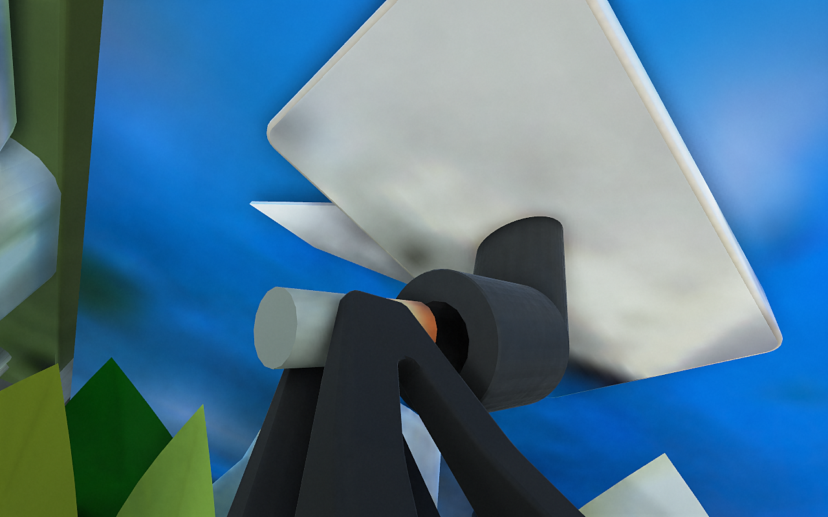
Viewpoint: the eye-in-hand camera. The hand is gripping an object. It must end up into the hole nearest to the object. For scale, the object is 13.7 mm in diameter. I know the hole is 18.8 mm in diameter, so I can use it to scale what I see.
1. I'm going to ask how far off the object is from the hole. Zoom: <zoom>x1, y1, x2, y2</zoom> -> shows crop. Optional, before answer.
<zoom>210, 140, 480, 410</zoom>
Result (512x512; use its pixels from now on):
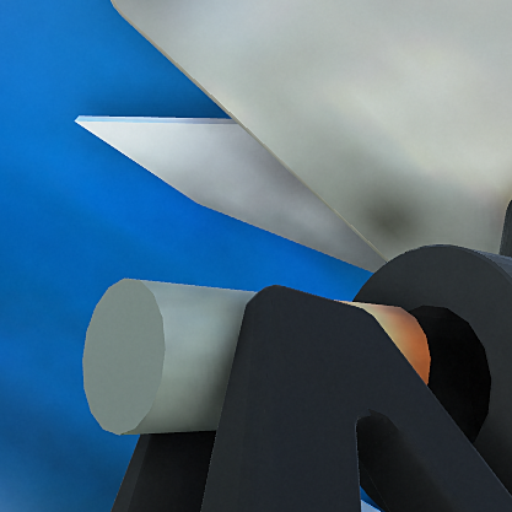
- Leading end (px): (385,362)
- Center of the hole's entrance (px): (426,383)
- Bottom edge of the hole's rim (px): (425,465)
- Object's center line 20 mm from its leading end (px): (256,358)
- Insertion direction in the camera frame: [0.67, 0.15, 0.73]
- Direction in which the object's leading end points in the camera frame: [0.67, 0.14, 0.73]
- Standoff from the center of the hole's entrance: 0.36 cm
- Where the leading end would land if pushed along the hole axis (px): (405,363)
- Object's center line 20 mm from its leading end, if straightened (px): (256,357)
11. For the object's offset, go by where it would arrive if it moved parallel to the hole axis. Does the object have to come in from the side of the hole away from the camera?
Yes
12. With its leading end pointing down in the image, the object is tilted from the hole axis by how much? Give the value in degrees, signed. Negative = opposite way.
-0.3
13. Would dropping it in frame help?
Yes
